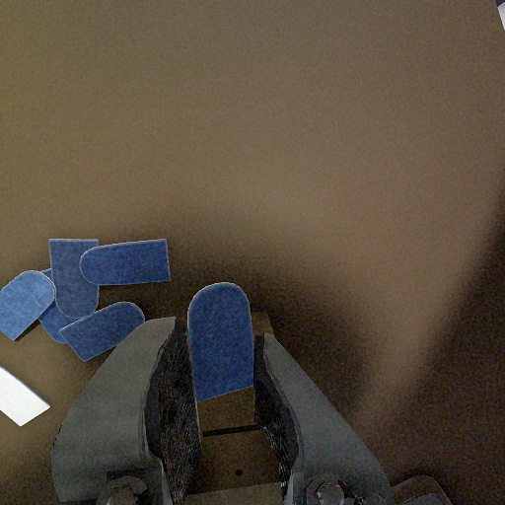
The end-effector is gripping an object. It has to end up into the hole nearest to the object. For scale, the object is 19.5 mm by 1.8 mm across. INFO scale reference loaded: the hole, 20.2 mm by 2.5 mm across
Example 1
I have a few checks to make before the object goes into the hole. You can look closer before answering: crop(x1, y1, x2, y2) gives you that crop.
crop(100, 250, 350, 500)
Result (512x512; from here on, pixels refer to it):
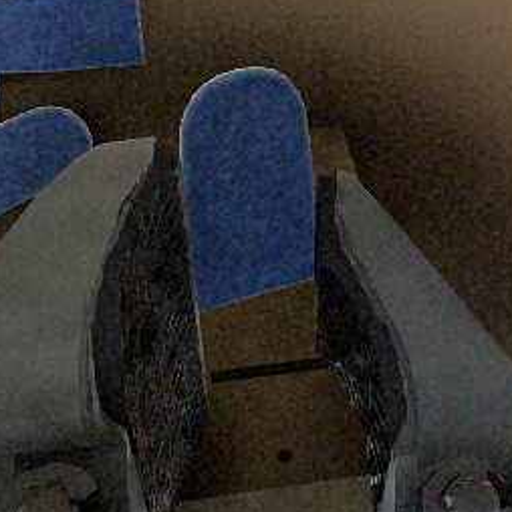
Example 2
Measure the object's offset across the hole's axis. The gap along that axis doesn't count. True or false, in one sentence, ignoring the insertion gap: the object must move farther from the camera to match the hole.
True, it must move farther from the camera.
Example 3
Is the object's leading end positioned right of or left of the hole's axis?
left
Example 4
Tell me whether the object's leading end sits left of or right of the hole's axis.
left
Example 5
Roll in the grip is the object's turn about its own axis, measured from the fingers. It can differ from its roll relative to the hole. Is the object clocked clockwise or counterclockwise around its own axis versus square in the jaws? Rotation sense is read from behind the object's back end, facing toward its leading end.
counterclockwise
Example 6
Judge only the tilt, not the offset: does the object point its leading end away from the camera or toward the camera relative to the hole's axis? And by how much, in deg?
0°
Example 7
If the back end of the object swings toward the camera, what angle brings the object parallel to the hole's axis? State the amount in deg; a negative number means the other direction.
0
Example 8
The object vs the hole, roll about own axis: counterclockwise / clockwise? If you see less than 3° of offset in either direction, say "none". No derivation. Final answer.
counterclockwise
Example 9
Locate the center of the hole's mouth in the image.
(273, 369)
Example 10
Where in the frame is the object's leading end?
(257, 292)
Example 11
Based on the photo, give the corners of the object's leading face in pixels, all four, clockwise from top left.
(192, 306), (315, 270), (320, 277), (195, 314)
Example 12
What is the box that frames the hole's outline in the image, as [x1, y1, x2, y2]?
[209, 355, 338, 383]
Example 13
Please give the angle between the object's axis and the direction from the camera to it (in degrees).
50°
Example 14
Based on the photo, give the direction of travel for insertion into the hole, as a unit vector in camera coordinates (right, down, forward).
[0.05, 0.92, 0.40]
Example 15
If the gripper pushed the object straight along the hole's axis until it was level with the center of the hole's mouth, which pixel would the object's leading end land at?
(265, 381)
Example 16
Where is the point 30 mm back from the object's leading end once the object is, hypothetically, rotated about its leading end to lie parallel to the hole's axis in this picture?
(242, 116)
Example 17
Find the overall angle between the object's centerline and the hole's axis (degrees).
0°
